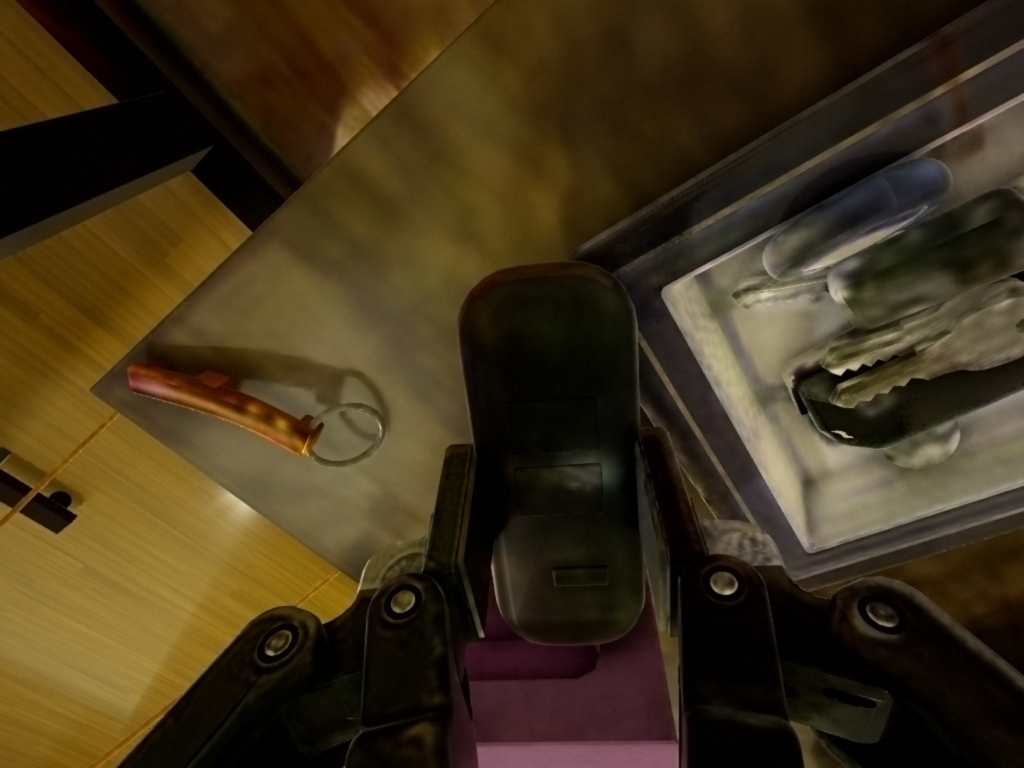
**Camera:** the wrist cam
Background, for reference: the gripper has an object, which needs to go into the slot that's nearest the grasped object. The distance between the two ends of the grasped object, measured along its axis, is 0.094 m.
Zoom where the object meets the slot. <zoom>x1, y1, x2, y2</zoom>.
<zoom>330, 140, 890, 700</zoom>
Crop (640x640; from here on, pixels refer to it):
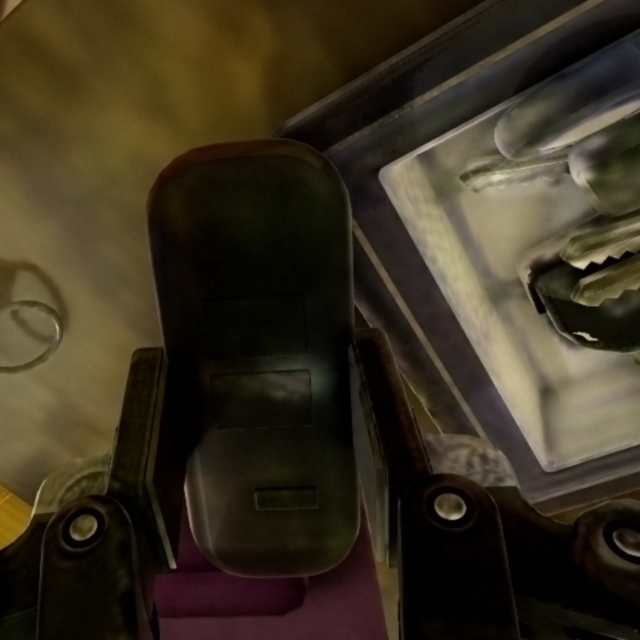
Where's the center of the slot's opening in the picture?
[214, 576]
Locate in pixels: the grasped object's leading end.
[278, 565]
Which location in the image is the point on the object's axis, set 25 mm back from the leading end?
[269, 473]
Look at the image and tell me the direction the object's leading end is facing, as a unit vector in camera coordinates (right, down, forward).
[0.11, 0.93, 0.36]
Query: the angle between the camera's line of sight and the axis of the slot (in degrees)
31
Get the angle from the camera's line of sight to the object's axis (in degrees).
44
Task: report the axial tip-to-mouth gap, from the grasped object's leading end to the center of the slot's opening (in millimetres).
2.4
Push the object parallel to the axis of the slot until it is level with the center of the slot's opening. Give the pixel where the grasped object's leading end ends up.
[279, 571]
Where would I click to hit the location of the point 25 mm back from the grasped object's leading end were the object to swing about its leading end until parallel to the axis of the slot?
[270, 494]
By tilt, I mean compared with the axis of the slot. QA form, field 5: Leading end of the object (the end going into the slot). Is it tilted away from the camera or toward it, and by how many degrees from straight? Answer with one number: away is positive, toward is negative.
-13°
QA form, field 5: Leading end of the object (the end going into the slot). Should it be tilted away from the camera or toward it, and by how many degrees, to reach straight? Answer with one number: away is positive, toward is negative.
13°
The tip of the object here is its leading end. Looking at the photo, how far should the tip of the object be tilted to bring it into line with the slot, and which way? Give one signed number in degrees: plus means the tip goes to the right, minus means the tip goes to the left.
2°
